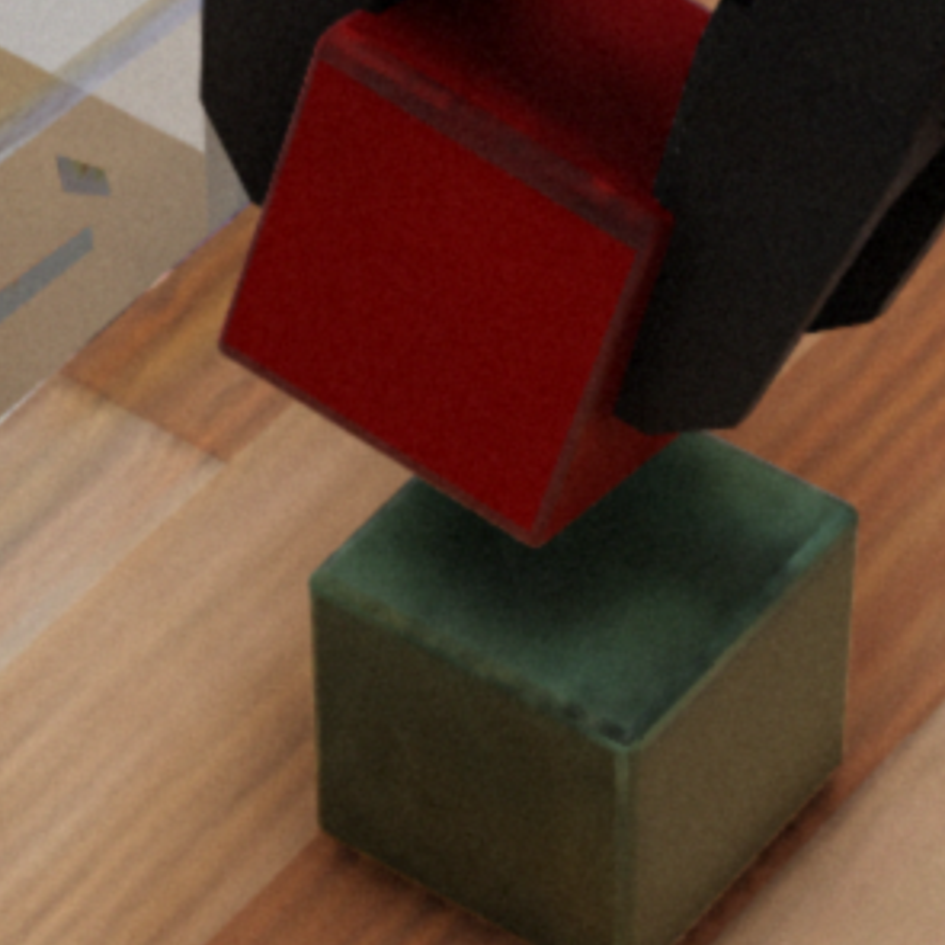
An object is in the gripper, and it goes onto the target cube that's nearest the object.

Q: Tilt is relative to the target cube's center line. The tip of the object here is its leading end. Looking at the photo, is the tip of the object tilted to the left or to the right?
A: To the left.
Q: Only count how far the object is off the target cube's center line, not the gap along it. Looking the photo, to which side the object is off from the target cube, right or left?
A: Left
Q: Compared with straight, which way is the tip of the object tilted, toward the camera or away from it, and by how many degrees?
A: Toward the camera, 9°
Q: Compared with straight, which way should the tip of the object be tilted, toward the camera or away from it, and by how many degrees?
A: Away from the camera, 9°
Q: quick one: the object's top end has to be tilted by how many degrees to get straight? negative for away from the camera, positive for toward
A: +9°
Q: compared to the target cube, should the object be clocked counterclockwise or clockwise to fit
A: clockwise
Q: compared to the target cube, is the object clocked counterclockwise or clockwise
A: counterclockwise
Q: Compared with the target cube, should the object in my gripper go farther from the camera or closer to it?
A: It should go closer to the camera.
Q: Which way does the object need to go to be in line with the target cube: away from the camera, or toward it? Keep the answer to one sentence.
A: It needs to go toward the camera.
